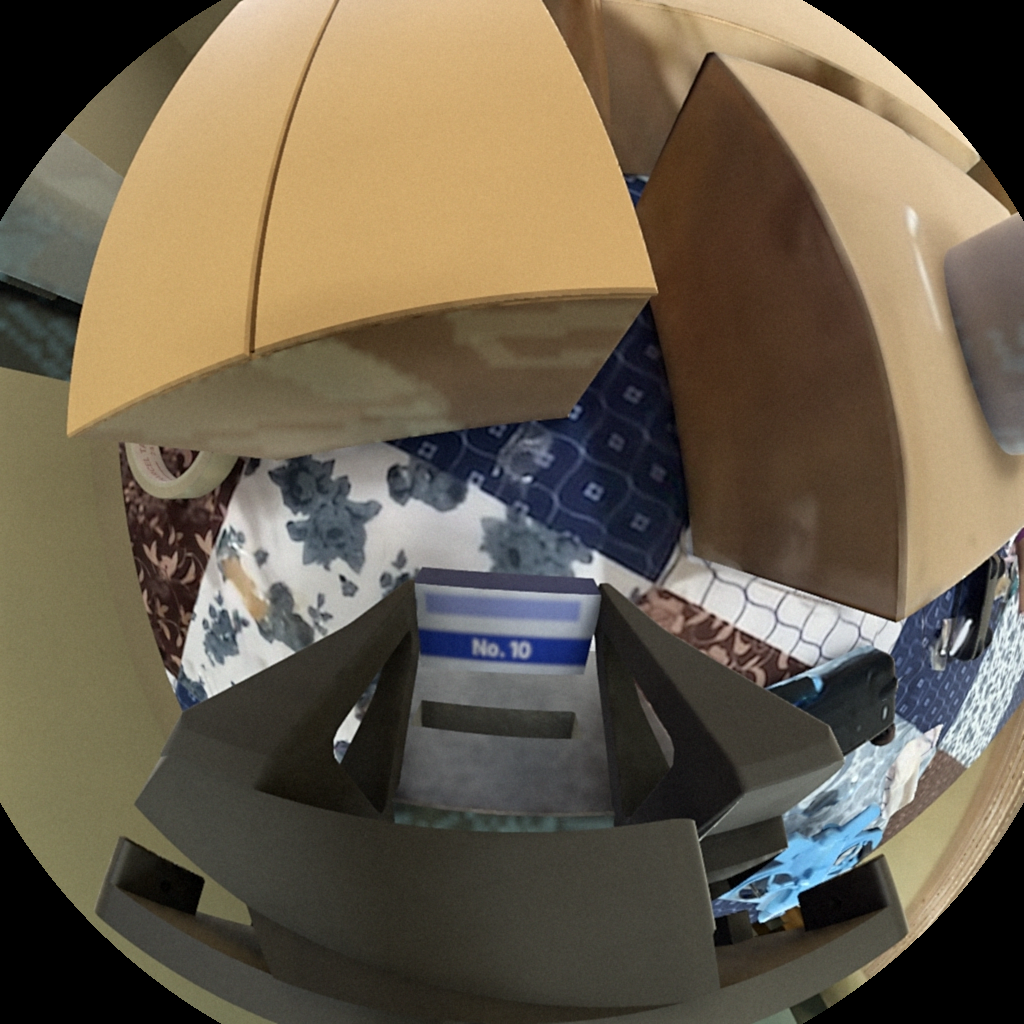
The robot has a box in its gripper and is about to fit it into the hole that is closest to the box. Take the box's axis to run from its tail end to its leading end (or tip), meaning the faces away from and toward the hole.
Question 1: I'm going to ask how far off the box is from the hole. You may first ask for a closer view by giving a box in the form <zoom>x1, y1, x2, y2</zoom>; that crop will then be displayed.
<zoom>380, 530, 670, 820</zoom>
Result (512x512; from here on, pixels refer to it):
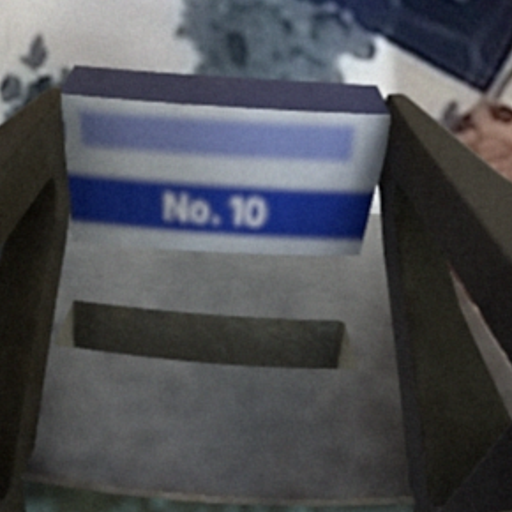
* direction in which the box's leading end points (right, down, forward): [-0.07, 0.97, 0.24]
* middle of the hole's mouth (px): [207, 337]
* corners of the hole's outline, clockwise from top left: [73, 299], [344, 320], [358, 369], [53, 346]
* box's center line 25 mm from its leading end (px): [226, 105]
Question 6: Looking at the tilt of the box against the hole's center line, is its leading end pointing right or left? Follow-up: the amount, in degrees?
right, 1°
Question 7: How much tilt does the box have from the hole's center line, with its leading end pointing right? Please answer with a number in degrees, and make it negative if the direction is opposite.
1
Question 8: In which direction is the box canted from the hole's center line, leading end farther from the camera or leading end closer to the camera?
farther
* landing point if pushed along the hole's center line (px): [208, 345]
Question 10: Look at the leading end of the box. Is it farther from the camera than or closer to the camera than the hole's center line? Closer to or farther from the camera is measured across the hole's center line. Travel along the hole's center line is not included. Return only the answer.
closer
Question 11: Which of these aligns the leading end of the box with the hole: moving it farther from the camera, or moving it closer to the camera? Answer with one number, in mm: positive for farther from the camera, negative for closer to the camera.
2.7
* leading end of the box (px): [217, 232]
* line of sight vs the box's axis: 55°
